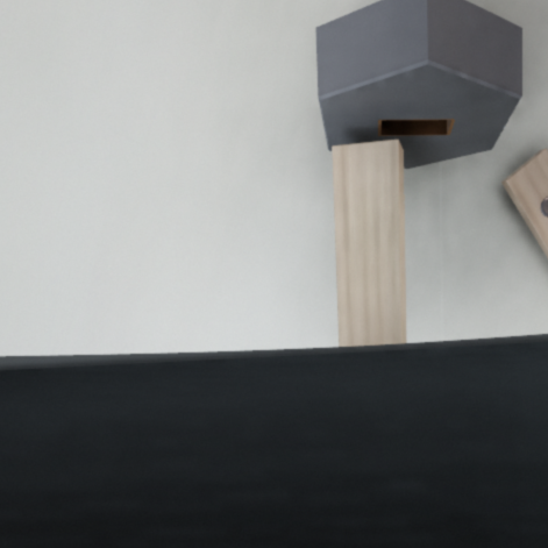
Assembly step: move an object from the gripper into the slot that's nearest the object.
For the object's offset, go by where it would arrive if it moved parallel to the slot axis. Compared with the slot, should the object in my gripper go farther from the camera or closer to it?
It should go farther from the camera.
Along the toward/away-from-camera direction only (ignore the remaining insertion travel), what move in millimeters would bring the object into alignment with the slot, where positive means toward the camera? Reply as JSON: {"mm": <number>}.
{"mm": -4}
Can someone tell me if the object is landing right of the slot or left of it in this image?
It's landing left of it.
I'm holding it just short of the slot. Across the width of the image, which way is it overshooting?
To the left.
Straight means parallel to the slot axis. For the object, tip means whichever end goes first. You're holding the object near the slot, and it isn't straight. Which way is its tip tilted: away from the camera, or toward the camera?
toward
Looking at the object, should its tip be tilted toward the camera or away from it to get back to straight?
away
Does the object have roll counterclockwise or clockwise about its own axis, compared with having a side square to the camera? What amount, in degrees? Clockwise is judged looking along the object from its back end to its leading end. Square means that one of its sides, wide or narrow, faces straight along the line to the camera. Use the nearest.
counterclockwise, 13 degrees
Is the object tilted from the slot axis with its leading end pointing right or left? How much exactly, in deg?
0 degrees
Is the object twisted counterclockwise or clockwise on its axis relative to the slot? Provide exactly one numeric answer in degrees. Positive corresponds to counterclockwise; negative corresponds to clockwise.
14
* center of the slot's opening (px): (415,127)
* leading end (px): (368,147)
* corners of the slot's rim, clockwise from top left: (381,120), (452,119), (447,134), (380,135)
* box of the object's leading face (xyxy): [331, 137, 403, 155]
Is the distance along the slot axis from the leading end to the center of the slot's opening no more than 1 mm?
no
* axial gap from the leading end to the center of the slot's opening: 6 mm
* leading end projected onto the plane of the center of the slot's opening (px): (367,121)
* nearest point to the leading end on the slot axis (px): (415,152)
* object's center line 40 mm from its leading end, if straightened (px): (372,306)
